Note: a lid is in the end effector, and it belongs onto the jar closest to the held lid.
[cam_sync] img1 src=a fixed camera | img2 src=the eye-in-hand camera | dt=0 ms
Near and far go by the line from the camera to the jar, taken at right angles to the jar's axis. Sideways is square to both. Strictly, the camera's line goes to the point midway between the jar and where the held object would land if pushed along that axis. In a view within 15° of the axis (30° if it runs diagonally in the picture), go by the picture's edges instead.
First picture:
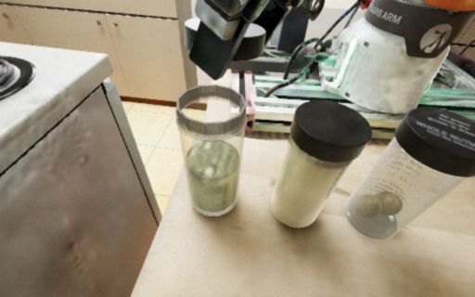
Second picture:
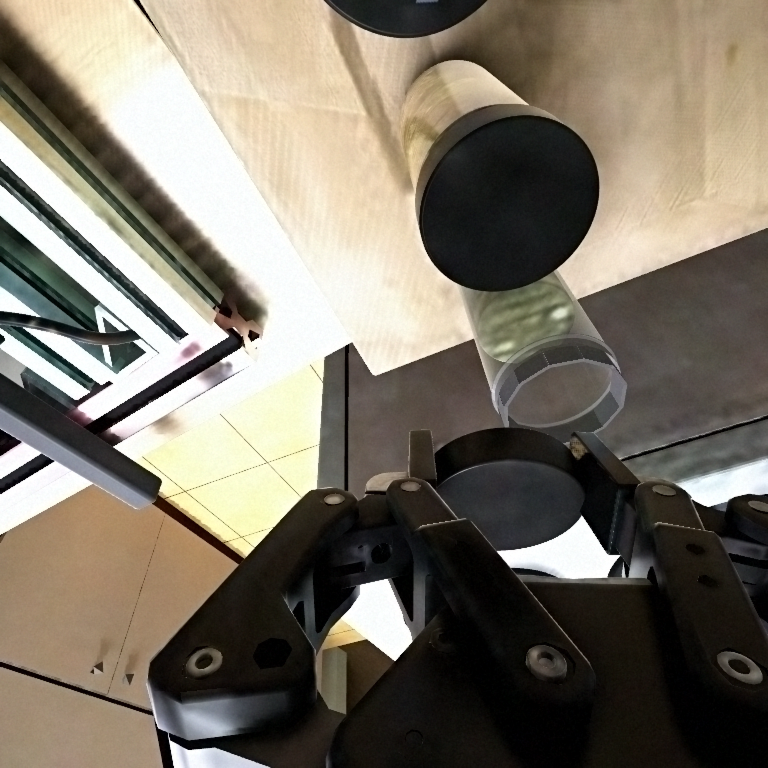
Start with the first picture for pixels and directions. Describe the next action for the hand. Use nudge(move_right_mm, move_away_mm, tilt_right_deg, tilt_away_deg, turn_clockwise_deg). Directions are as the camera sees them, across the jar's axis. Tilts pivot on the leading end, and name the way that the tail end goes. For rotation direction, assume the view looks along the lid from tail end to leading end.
nudge(-8.3, -28.2, -2, -5, 0)
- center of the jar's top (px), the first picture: [211, 102]
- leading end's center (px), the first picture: [224, 47]
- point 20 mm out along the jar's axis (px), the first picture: [211, 72]
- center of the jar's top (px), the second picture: [564, 406]
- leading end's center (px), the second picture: [498, 478]
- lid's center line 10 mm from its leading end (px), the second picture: [502, 503]
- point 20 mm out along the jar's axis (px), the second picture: [584, 448]
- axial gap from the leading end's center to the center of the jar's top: 23 mm
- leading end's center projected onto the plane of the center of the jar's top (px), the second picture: [483, 427]
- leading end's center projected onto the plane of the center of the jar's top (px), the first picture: [224, 80]

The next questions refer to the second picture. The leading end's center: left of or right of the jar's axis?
left

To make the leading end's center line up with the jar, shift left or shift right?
right
